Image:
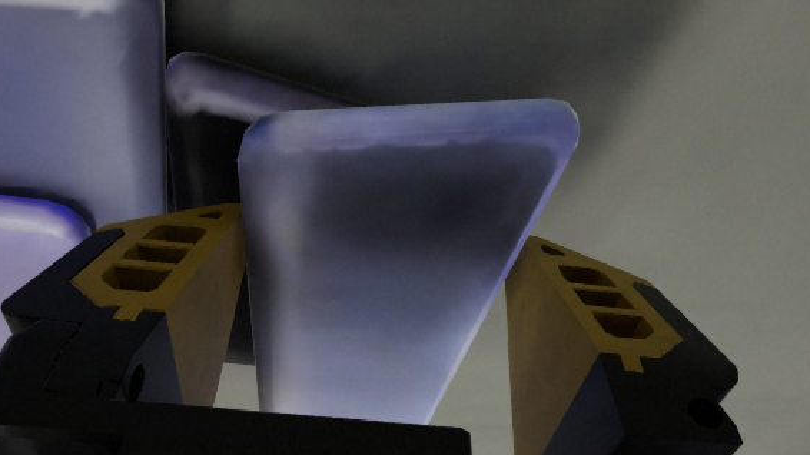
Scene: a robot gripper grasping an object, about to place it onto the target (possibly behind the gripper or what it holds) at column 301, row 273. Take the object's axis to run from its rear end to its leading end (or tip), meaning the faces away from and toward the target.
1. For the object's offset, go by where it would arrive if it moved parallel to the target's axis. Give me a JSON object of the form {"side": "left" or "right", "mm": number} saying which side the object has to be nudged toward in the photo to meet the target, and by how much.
{"side": "left", "mm": 16.8}
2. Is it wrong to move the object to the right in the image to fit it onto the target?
Yes
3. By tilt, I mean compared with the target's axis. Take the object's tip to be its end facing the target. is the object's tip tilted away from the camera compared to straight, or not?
yes
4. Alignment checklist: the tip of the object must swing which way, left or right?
left
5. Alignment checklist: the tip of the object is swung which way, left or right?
right
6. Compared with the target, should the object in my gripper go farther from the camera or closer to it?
It should go farther from the camera.
